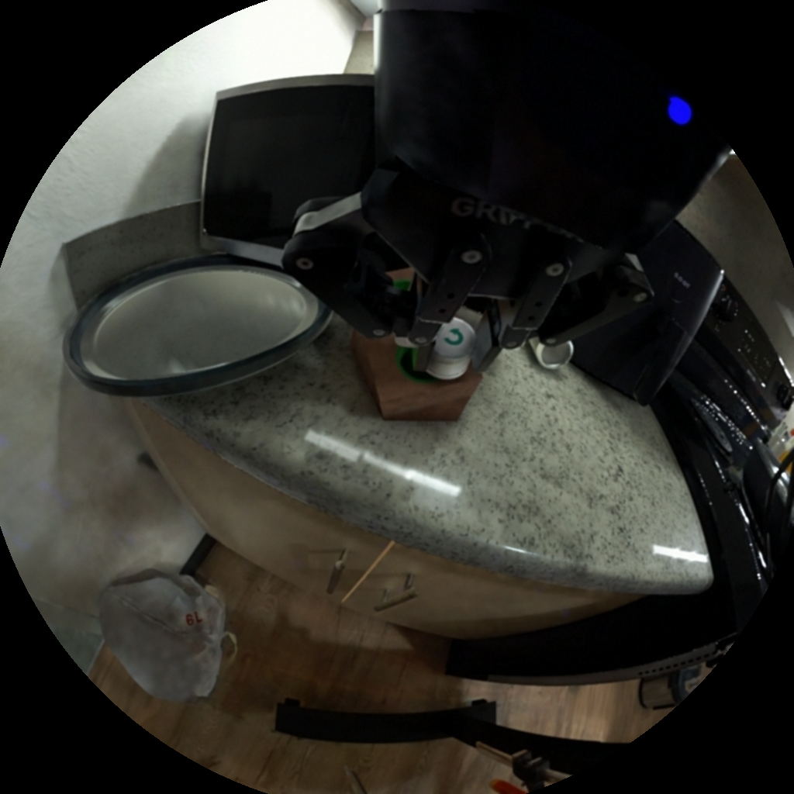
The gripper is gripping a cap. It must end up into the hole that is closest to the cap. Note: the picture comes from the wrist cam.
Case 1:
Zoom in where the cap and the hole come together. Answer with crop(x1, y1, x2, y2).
crop(370, 300, 510, 440)
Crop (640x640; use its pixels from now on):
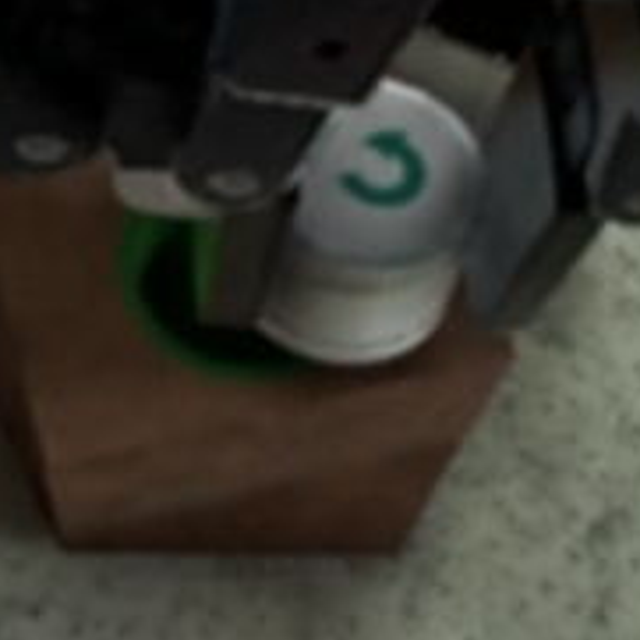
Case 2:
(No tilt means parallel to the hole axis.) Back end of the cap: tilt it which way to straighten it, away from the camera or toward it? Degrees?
Toward the camera, 6°
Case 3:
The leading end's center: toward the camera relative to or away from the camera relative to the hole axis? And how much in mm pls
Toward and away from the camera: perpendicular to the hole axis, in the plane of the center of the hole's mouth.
toward, 1.5 mm
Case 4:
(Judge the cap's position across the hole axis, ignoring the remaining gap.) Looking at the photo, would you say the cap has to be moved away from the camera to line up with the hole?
Yes
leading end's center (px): (339, 264)
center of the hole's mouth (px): (249, 261)
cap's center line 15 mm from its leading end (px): (357, 201)
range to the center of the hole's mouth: 18.6 cm
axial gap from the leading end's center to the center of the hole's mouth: 7.3 mm
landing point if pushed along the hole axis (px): (333, 288)
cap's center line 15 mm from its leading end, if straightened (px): (353, 211)
